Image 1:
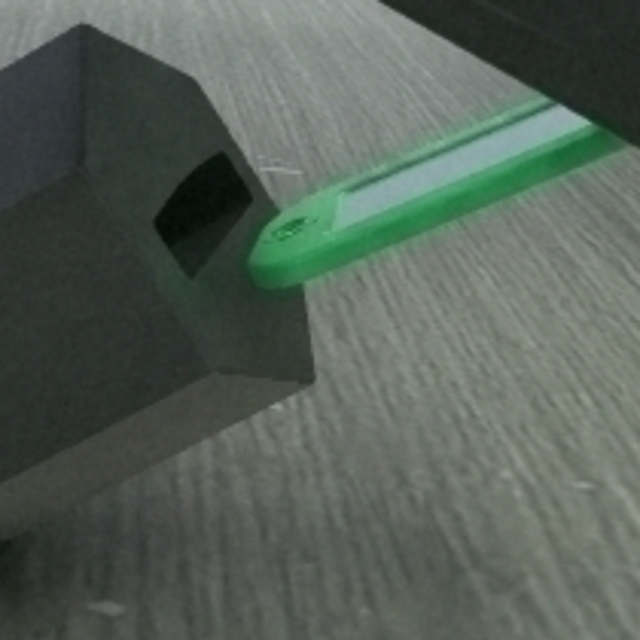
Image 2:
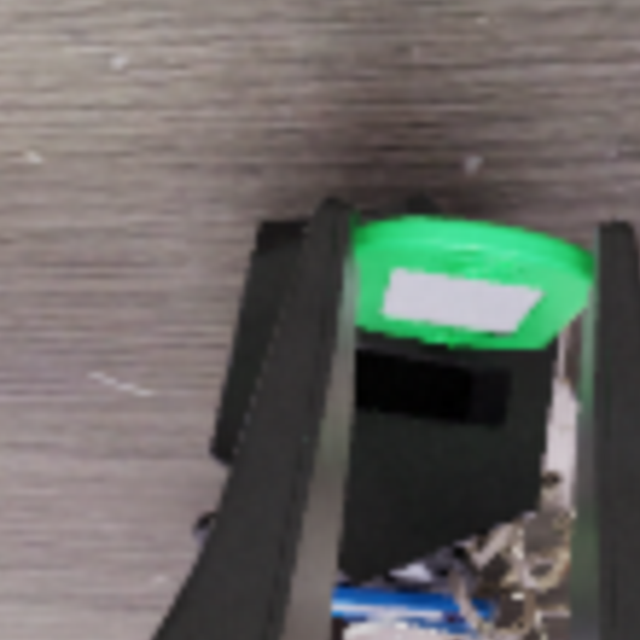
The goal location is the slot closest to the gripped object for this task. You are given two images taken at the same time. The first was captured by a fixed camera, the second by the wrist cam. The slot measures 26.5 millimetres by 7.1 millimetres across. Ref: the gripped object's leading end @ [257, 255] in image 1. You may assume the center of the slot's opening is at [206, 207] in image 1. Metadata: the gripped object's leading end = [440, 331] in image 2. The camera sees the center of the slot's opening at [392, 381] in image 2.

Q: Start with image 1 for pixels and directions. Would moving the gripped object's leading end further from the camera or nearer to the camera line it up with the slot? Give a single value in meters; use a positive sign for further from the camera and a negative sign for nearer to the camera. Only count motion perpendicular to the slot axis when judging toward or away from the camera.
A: 0.0030

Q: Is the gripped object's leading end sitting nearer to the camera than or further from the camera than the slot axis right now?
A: nearer

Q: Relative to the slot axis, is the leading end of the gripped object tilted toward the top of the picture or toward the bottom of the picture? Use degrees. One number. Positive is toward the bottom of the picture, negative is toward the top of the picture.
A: -5.5

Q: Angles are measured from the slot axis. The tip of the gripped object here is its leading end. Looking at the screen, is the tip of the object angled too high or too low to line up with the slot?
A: Too high

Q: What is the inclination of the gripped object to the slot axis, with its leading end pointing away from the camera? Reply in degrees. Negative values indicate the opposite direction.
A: -4.6

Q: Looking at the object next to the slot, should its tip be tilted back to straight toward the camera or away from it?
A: Its tip should be tilted back away from the camera.

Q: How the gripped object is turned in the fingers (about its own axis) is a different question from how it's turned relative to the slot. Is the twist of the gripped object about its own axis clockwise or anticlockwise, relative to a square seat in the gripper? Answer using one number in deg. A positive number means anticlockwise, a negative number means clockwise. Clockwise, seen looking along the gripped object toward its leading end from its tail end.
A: -2.1
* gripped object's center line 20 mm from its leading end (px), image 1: [447, 175]
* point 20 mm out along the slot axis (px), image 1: [379, 111]
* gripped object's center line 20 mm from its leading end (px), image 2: [455, 300]
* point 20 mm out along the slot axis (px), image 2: [411, 381]
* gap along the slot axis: 0.0033 m
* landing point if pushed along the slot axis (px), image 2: [436, 332]
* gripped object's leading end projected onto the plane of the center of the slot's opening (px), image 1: [229, 270]
